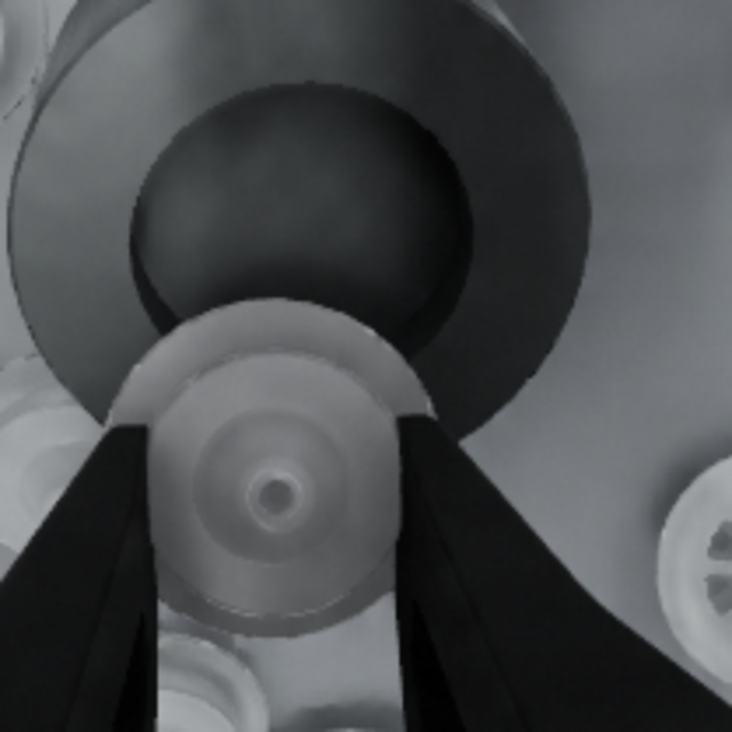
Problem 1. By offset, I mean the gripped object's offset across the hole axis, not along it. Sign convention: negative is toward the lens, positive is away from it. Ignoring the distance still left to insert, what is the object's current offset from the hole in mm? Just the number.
14.8
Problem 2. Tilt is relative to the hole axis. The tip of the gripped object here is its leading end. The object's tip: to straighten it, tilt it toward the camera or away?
Toward, by 22°.
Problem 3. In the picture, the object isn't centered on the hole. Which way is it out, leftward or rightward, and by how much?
Leftward, 4.6 mm
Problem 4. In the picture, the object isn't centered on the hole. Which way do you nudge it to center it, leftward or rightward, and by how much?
Rightward, 4.6 mm
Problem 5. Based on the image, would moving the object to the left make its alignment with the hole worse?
Yes
